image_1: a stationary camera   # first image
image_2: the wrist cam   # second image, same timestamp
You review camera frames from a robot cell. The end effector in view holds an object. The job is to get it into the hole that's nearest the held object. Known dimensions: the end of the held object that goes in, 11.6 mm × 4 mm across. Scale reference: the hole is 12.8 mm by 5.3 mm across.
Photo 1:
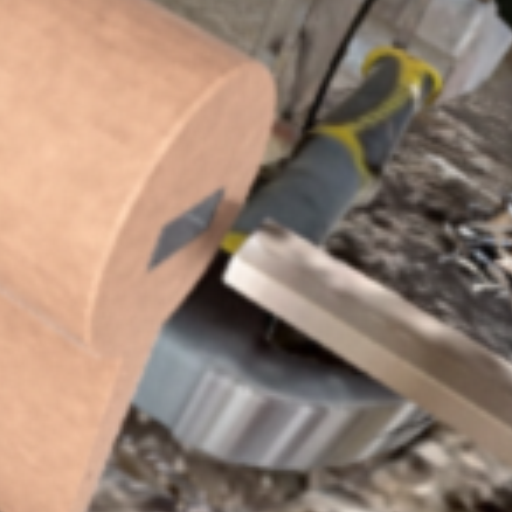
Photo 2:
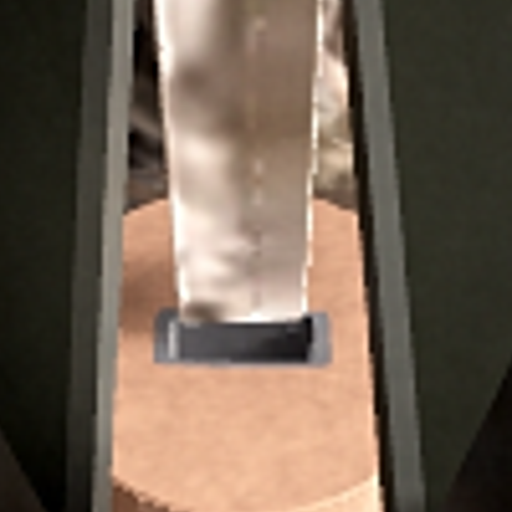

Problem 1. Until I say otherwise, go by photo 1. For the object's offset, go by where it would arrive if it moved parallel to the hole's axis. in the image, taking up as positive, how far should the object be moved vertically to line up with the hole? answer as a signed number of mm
-2 mm

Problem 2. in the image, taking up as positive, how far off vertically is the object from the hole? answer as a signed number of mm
+2 mm

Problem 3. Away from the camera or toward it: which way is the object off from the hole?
toward

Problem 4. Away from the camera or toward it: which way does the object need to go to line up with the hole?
away

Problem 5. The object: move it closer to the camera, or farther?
Farther
